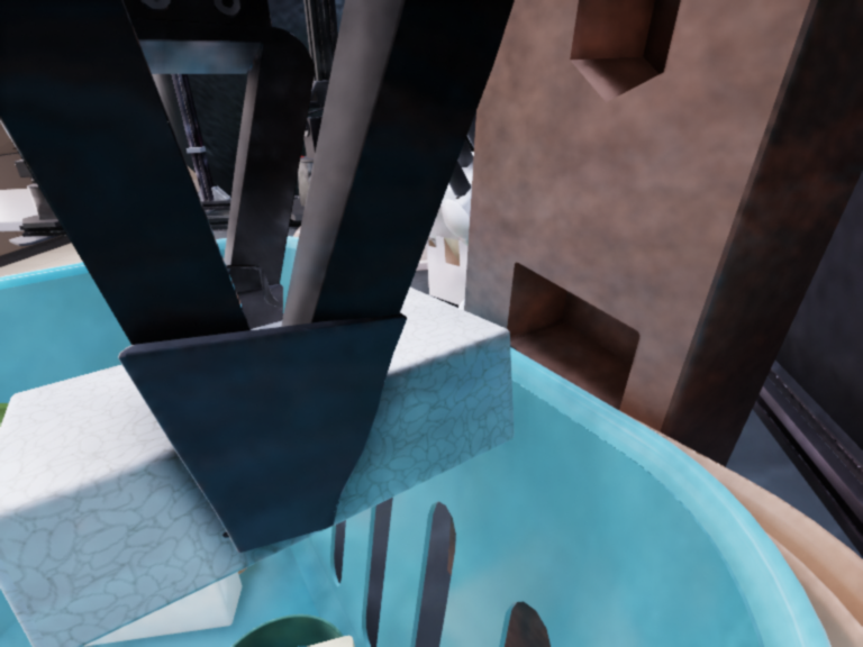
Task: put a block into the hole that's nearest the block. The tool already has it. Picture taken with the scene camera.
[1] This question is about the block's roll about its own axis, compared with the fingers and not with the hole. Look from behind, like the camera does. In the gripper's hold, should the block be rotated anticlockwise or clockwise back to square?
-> It should be rotated anticlockwise by 9 degrees.
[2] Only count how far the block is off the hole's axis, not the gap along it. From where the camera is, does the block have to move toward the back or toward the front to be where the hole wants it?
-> front
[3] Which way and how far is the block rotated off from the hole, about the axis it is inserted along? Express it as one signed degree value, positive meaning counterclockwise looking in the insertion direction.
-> +12°
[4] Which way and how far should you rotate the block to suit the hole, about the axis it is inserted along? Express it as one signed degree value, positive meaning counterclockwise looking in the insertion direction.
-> -12°
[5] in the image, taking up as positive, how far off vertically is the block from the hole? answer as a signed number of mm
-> +4.1 mm
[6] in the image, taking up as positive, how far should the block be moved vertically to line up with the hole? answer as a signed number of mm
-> -4.1 mm
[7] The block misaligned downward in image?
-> No
